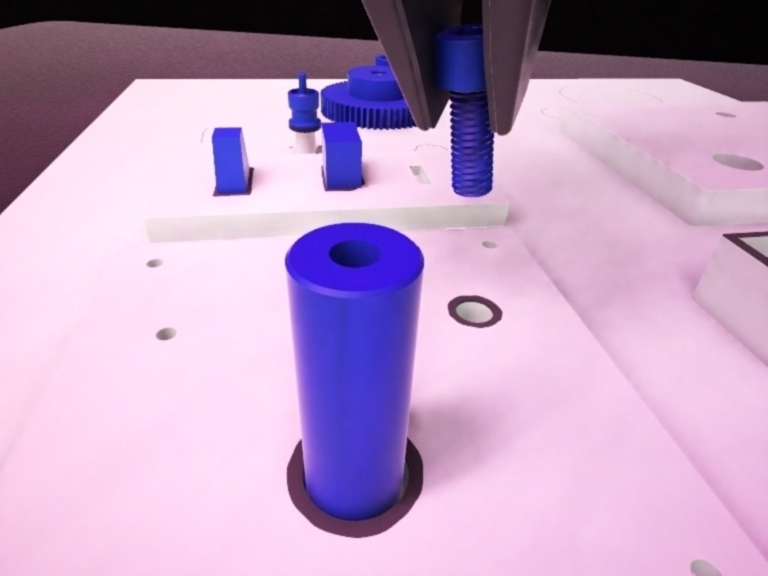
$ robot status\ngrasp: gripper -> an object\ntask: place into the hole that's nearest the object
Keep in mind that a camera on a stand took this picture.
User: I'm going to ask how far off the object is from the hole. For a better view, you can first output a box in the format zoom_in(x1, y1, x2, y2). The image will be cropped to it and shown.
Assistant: zoom_in(220, 20, 610, 410)
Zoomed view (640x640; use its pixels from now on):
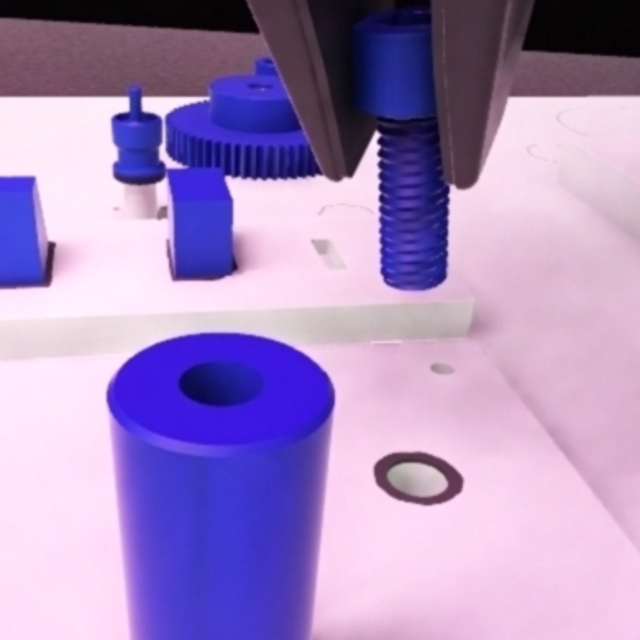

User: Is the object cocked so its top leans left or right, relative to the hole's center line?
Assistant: Left

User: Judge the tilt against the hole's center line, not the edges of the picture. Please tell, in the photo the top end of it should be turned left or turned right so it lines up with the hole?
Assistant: right

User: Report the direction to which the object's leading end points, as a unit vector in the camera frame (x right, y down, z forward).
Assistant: [0.10, 0.79, 0.60]

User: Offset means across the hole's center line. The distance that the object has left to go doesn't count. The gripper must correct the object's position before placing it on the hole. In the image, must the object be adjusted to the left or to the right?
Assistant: To the right

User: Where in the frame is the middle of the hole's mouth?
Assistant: [417, 477]

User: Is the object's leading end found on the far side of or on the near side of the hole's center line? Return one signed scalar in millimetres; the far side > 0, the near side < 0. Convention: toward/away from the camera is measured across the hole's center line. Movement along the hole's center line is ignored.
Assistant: -1.4

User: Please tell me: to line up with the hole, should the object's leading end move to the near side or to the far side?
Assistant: Far side

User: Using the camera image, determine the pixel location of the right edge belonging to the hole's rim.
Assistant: [448, 482]

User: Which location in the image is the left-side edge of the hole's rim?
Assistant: [386, 471]

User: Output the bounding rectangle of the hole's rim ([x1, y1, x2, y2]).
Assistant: [387, 458, 448, 496]

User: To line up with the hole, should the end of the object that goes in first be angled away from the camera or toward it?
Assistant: toward

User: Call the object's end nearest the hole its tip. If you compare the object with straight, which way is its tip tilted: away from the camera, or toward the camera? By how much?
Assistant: Away from the camera, 4 degrees

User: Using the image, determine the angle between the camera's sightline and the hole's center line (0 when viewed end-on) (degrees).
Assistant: 53

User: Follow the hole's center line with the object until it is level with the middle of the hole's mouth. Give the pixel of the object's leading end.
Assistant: [383, 477]

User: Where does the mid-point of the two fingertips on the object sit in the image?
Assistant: [408, 149]

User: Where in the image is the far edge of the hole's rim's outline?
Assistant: [420, 459]

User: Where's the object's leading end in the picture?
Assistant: [413, 275]

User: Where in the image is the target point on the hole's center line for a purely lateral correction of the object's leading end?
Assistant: [454, 276]

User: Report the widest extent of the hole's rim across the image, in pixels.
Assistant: 61

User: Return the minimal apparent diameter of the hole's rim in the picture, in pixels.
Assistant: 37

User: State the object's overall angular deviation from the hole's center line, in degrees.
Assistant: 8
